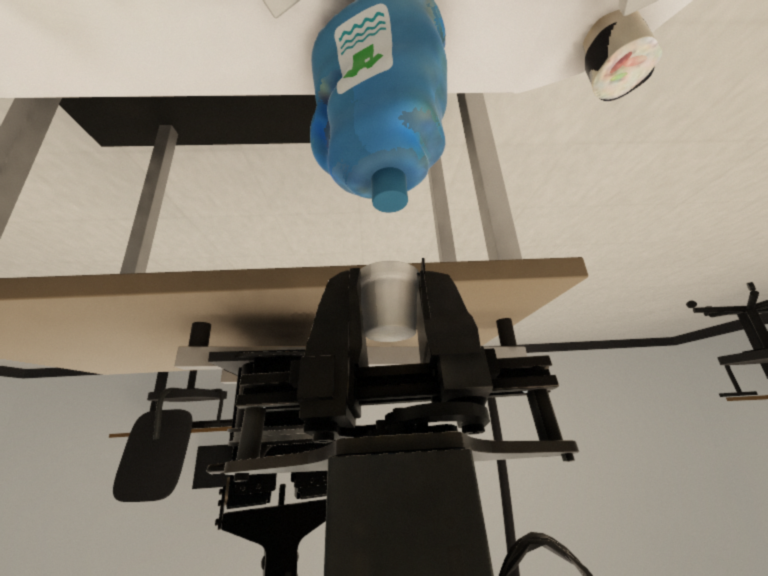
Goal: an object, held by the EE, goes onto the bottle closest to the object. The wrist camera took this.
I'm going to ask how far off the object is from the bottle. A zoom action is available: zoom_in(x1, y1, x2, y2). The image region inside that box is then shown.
zoom_in(270, 110, 500, 340)
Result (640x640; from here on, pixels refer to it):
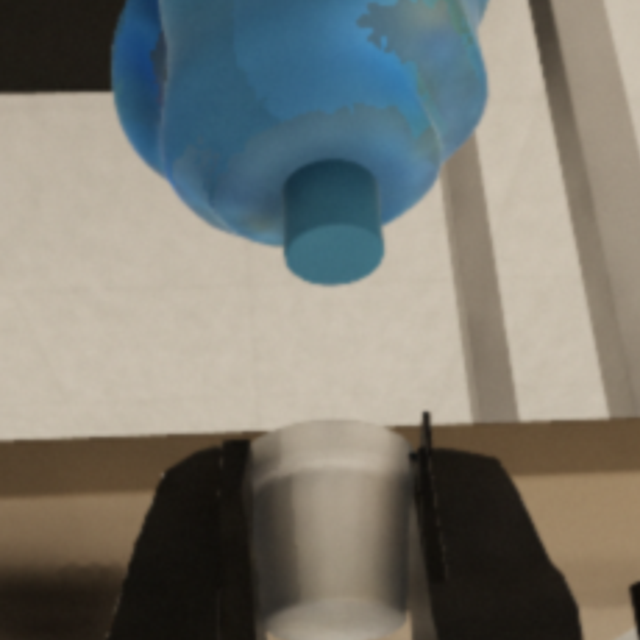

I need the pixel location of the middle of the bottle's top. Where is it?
(334, 258)

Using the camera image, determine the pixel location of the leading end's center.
(327, 462)

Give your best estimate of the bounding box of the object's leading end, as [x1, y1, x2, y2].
[239, 417, 415, 500]

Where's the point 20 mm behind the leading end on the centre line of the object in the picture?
(333, 596)

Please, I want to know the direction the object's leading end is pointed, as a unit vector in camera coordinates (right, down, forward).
[-0.04, -0.90, 0.44]

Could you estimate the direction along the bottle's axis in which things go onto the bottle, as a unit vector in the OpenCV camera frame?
[-0.06, -0.93, 0.37]

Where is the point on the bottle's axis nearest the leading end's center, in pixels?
(349, 456)

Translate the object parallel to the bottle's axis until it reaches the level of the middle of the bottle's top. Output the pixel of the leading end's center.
(314, 265)

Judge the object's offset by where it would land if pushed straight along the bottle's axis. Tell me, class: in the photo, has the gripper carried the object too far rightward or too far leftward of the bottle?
It has carried it too far leftward.

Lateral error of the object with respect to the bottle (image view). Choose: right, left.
Left

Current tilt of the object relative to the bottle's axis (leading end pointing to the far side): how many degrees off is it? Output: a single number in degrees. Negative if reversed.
+5

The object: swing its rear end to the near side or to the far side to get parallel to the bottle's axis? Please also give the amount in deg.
far side, 5°

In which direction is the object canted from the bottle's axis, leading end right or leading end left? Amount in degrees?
right, 1°

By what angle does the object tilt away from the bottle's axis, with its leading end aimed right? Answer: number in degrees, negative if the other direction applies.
+1
